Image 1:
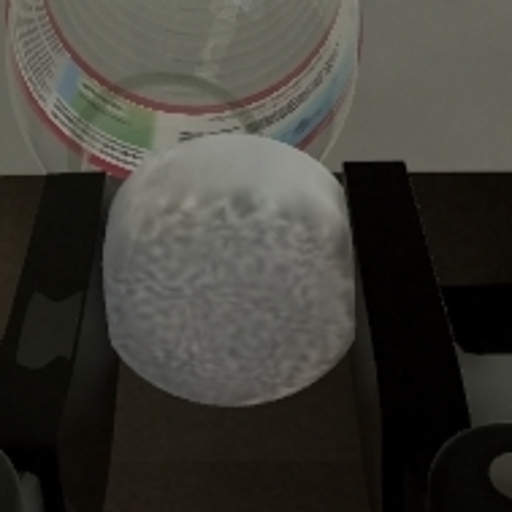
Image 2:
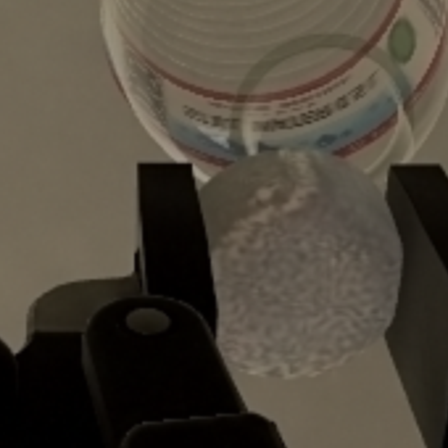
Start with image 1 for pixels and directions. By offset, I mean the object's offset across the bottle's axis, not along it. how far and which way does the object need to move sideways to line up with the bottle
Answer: 8.6 mm left
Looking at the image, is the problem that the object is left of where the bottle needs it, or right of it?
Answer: It's right of it.
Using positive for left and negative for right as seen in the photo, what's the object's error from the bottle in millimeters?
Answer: -8.6 mm
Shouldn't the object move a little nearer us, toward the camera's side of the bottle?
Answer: No
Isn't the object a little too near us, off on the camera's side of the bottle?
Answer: Yes
